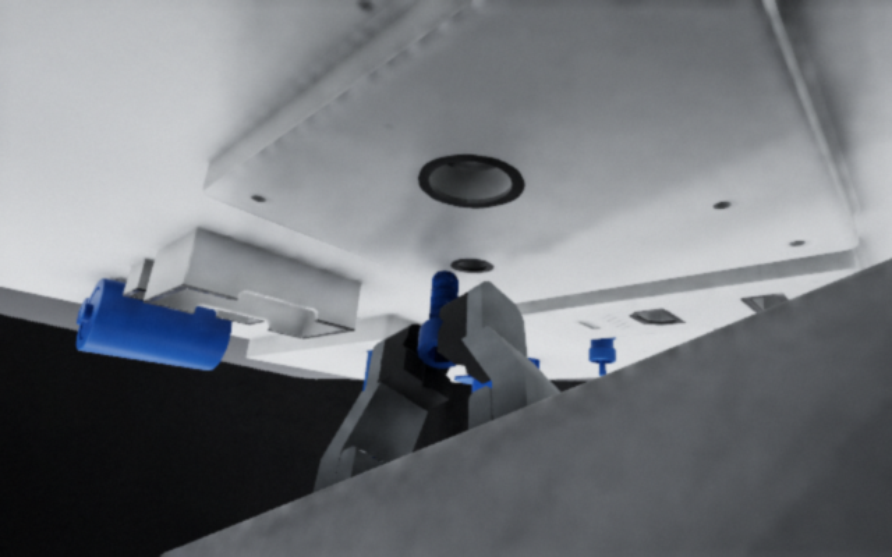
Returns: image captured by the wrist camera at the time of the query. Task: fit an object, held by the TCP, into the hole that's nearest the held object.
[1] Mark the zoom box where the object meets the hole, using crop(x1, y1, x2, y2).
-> crop(380, 230, 520, 370)
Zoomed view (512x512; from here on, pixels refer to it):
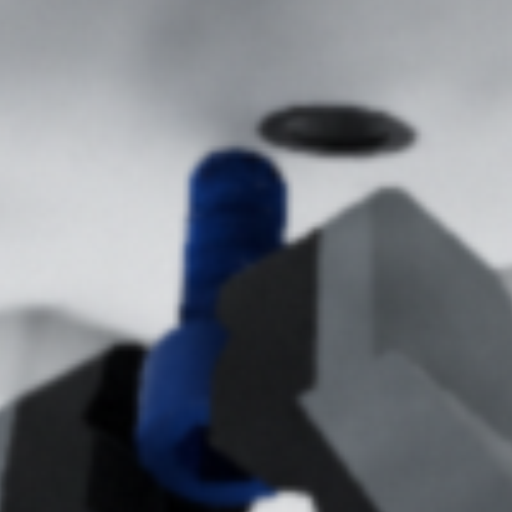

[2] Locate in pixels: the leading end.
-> [238, 183]

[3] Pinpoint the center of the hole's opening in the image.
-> [336, 132]

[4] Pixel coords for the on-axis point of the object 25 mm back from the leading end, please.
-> [225, 418]

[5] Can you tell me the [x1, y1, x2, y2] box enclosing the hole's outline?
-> [282, 113, 390, 150]

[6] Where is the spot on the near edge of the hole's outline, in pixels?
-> [339, 113]

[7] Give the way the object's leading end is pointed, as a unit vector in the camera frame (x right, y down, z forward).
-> [0.04, -0.69, 0.72]

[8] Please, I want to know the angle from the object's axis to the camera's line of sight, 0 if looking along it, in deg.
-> 44 degrees

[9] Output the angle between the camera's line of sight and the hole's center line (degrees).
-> 70 degrees

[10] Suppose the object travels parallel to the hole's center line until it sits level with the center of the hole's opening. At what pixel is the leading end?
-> [242, 140]

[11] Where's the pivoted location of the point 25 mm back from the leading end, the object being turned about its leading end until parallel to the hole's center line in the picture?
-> [214, 481]

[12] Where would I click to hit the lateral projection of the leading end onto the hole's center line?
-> [333, 176]

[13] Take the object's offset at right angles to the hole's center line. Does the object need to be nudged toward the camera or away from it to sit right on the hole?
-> Toward it

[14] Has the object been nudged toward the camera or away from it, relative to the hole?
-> Away from it

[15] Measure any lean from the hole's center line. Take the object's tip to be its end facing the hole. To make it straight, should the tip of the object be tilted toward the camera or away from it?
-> The tip should be tilted 28° toward the camera.

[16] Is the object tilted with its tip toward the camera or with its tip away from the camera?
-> It's tilted 28° with its tip away from the camera.
